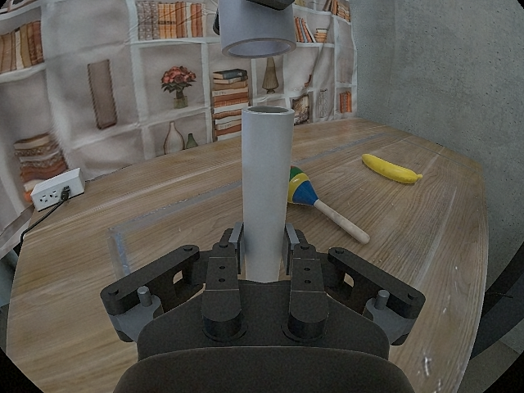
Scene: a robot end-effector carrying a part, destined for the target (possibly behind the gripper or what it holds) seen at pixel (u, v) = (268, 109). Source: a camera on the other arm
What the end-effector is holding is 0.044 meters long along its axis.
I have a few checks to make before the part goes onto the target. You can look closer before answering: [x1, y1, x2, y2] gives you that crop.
[150, 0, 320, 170]
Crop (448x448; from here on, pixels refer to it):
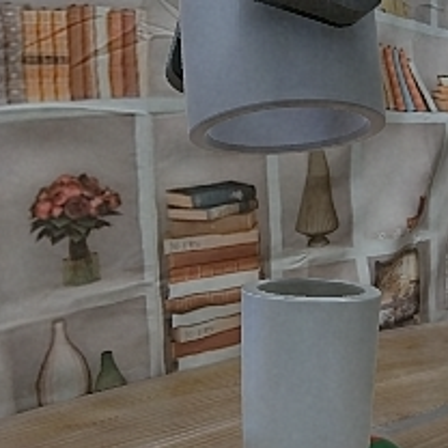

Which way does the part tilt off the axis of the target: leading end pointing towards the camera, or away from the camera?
Towards

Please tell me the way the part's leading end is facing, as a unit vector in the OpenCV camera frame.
[0.08, 0.93, 0.37]

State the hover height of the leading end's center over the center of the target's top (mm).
29.3

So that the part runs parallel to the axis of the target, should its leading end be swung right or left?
Left

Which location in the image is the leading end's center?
(287, 132)

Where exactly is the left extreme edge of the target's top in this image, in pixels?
(240, 286)

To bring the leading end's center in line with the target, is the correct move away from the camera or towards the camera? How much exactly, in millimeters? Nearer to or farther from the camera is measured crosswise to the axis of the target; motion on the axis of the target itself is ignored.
Hard to tell from this view: probably between 0.0 mm and 12.0 mm away. I'd look again from closer, or from another side.

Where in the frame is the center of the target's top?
(310, 286)

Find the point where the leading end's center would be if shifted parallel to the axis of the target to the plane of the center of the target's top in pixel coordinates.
(285, 292)

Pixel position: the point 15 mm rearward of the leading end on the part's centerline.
(280, 57)

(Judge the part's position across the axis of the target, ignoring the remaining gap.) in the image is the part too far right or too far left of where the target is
too far left

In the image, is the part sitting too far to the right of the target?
No

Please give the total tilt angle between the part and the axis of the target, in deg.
11
